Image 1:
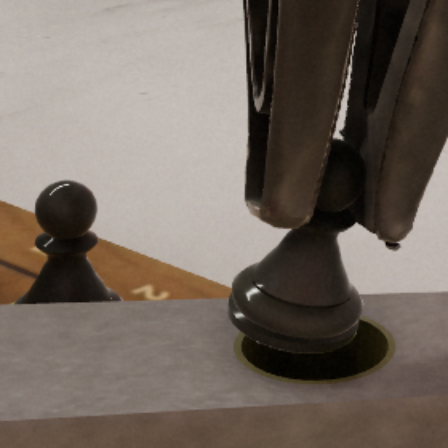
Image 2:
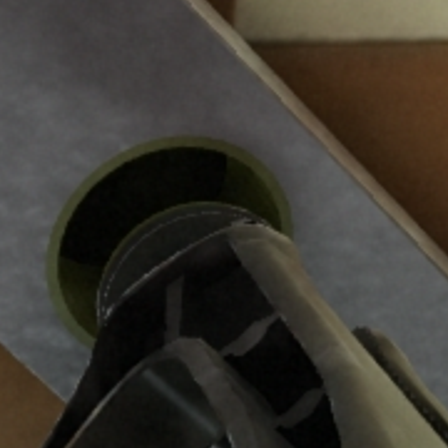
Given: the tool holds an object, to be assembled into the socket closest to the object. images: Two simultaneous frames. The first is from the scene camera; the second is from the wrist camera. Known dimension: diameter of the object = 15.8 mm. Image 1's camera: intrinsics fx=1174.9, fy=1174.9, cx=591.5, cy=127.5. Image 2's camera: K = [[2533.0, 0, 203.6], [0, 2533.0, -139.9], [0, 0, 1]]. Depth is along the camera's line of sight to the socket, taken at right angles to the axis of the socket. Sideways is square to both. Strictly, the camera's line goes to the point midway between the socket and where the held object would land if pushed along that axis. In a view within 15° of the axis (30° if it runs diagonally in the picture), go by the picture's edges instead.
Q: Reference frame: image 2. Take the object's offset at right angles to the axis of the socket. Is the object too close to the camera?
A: No.

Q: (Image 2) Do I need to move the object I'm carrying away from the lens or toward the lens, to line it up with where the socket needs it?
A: I need to move it toward the lens.

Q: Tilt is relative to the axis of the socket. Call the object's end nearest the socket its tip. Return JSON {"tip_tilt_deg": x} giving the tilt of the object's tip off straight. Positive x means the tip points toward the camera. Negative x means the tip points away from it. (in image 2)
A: {"tip_tilt_deg": -10.5}

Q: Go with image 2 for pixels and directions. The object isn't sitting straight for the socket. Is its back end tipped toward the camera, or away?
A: Toward

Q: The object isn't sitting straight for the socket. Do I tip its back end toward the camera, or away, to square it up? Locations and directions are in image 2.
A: Away
